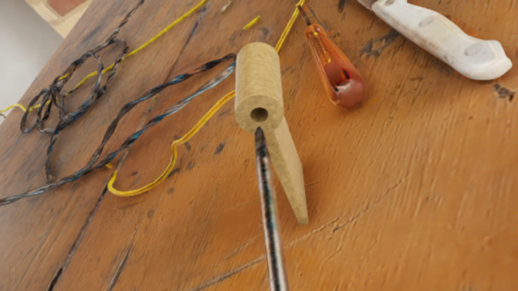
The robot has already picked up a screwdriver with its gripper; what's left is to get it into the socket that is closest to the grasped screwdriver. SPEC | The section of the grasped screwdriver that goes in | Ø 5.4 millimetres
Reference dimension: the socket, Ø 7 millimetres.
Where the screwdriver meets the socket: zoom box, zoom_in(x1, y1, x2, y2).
zoom_in(220, 80, 320, 180)
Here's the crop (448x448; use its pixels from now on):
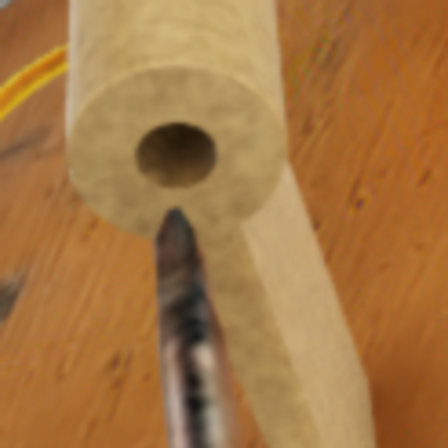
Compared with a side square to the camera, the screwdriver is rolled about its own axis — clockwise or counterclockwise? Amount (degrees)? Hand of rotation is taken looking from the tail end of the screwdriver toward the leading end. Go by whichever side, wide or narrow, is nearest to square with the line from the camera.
12° counterclockwise
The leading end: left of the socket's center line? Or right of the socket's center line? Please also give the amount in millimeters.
0.3 mm left
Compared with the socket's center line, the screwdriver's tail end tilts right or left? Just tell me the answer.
right
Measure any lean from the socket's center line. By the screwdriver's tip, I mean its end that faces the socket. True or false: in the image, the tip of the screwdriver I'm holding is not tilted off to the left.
False
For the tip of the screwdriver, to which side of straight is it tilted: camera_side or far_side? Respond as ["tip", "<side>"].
["tip", "camera_side"]
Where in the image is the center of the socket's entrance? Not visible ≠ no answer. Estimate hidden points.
(176, 156)
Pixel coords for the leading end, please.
(175, 211)
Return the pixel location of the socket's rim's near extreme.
(175, 122)
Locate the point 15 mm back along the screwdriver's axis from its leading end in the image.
(190, 328)
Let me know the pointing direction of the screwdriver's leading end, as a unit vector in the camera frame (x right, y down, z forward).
[-0.08, -0.64, 0.76]
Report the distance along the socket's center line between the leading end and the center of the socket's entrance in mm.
7.9 mm
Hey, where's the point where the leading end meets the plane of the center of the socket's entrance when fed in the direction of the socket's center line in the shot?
(173, 155)
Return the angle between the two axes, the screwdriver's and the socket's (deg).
4
